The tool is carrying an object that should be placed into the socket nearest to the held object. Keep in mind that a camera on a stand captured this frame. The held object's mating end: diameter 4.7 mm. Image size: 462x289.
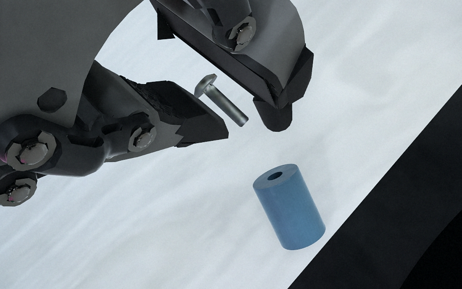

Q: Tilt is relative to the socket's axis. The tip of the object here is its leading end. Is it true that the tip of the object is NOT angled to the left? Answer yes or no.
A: yes
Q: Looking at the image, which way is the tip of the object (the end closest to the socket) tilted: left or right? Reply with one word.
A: right
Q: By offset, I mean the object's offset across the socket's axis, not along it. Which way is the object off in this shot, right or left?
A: It's off to the left.
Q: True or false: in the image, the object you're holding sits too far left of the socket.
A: True
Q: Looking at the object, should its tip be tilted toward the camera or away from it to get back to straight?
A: away
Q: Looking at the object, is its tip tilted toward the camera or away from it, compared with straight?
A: toward
